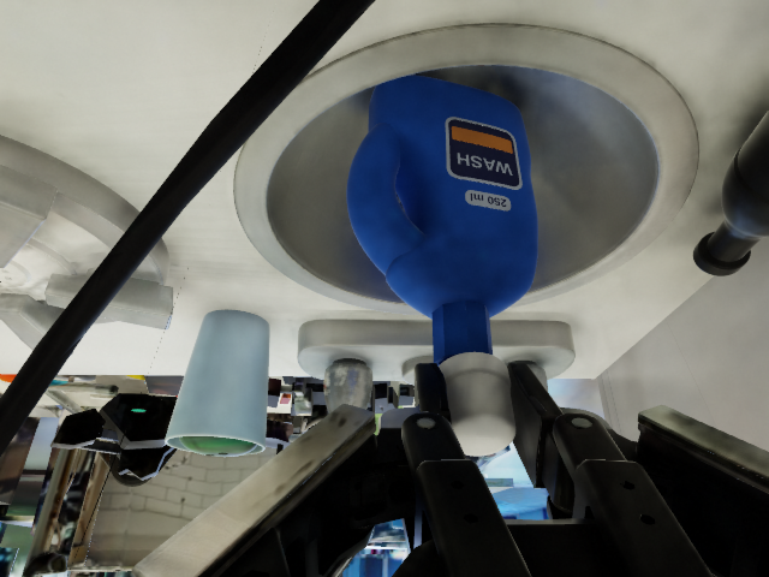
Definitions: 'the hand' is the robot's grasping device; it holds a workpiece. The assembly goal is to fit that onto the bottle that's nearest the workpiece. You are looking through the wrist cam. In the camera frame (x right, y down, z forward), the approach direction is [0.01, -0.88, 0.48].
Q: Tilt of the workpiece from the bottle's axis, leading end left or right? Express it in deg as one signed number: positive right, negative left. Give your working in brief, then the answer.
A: Leading end at (470, 378)
20 mm back along its center line: (478, 428)
If it were straight, that would be at (475, 440)
The difference has a component of 4.5 px right
At about 3.29 px/mm, that's 4.5 / 3.29 = 1.4 mm
Its rear end leans asin(1.4 / 20) = 4° that way, so its leading end points left
Final answer: -4
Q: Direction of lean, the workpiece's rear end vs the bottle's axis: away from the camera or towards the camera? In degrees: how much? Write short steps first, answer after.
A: If it were straight, the workpiece would be seen about 72° from end-on
It's seen about 48° from end-on
Its rear end leans 72 - 48 = 24° towards the camera, so its leading end points away from the camera
Final answer: towards, 24°
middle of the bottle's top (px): (463, 363)
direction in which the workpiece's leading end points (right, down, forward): [0.01, -0.61, 0.79]
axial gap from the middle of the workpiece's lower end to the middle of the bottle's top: 5.3 mm
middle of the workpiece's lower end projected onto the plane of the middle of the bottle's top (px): (469, 363)
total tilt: 24°
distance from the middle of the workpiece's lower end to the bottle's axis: 2.0 mm
